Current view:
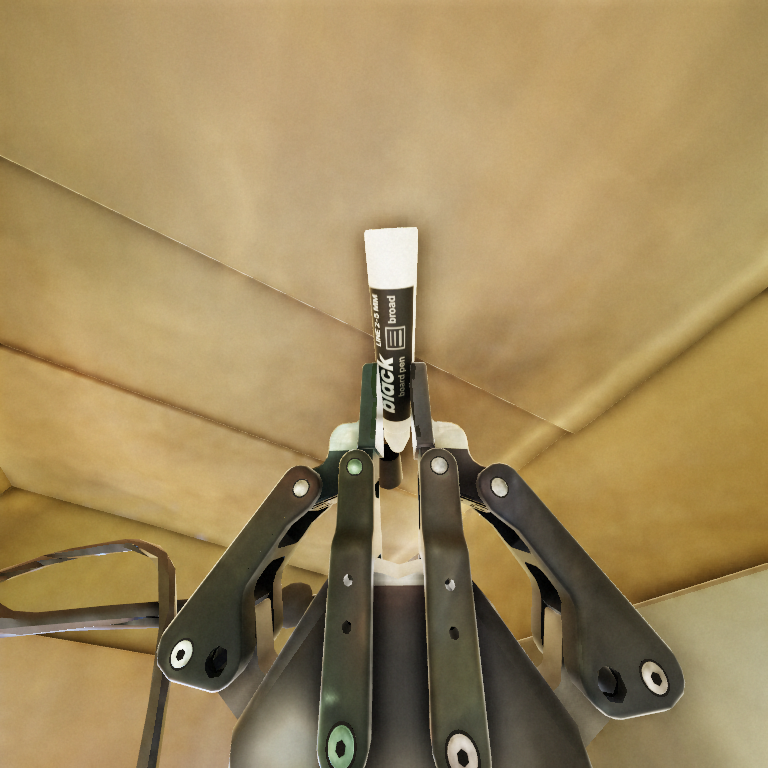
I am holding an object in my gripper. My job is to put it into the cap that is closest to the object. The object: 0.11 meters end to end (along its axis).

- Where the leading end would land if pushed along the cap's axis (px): (397, 456)

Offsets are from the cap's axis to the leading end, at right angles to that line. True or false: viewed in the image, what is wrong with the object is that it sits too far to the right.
True

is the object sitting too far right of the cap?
yes
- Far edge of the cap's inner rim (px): (387, 444)
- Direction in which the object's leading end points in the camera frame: [0.05, 0.83, 0.56]
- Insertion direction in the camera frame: [0.03, 0.86, 0.50]
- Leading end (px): (397, 447)
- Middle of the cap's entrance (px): (387, 452)

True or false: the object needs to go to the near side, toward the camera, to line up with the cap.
False

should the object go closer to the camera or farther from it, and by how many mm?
farther from the camera, 3.6 mm
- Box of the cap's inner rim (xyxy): [376, 444, 399, 461]
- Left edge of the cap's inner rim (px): (376, 452)
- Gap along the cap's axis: 8.2 mm
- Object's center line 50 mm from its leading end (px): (395, 376)

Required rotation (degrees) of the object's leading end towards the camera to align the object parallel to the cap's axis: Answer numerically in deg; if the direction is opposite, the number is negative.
+3.6

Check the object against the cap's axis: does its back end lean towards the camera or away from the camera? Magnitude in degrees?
Towards, 3.6°
